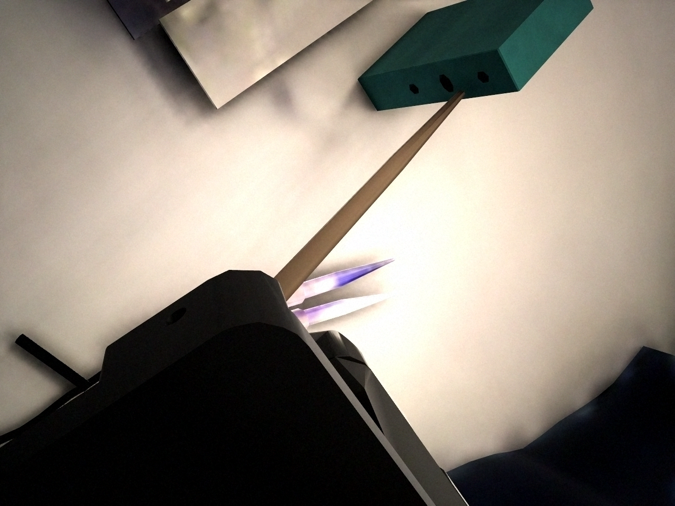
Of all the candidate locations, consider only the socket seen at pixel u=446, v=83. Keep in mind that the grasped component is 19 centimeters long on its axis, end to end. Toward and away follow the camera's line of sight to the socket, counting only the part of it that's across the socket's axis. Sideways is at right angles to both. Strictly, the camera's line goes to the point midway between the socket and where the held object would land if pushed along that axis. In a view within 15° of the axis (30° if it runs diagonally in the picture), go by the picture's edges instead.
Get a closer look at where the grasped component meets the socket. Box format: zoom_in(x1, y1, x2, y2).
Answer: zoom_in(390, 30, 540, 180)
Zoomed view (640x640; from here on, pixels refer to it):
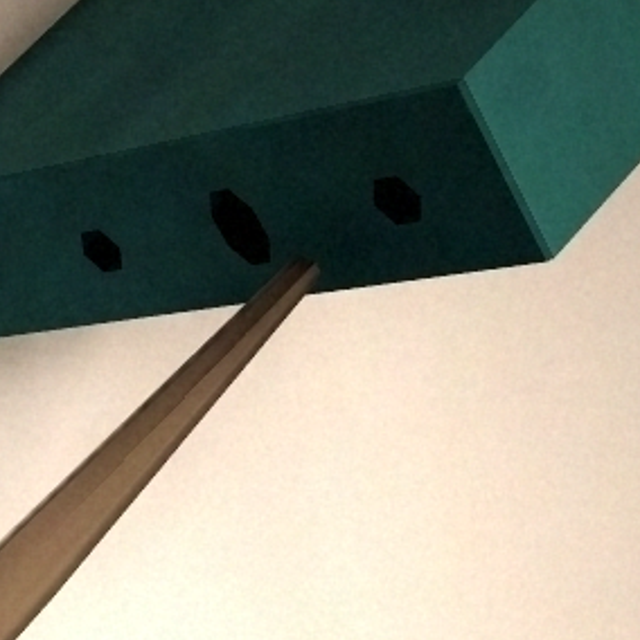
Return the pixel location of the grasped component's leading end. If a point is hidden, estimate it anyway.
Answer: (304, 269)
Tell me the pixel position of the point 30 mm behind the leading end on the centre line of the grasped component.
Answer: (69, 523)
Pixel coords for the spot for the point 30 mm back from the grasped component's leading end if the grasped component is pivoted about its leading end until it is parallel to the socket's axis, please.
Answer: (64, 524)
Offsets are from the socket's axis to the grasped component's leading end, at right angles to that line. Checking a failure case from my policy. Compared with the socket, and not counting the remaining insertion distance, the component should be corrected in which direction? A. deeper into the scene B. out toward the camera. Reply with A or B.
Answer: A
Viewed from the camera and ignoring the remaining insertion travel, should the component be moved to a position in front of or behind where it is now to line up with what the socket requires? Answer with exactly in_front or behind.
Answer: behind
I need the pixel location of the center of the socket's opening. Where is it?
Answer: (240, 227)
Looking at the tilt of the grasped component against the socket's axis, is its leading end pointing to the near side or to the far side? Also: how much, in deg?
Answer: Far side, 1 degree
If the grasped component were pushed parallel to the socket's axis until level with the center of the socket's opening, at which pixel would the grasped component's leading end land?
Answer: (330, 242)
